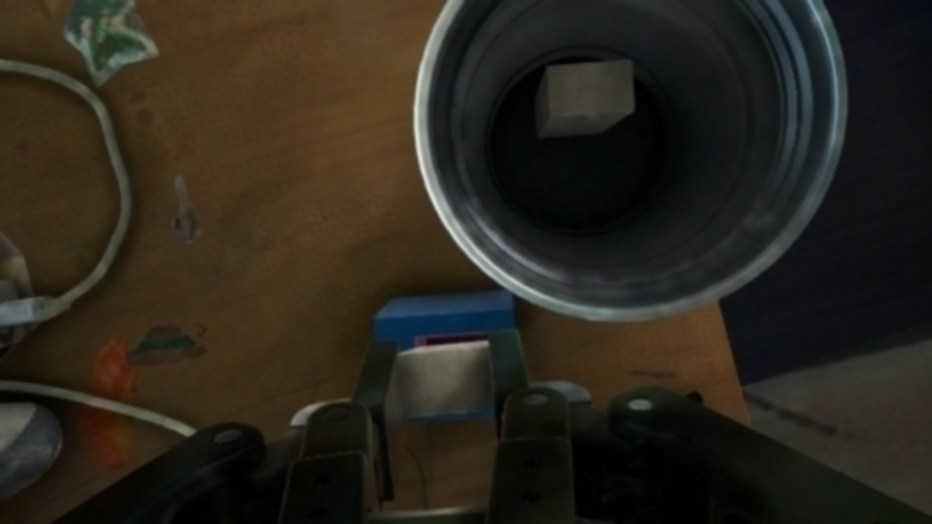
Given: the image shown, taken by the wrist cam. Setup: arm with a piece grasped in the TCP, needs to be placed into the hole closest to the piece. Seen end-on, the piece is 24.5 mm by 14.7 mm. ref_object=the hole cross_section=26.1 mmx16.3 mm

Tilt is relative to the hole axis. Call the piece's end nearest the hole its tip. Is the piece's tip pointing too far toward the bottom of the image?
Yes
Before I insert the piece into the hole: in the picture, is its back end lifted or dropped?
Lifted
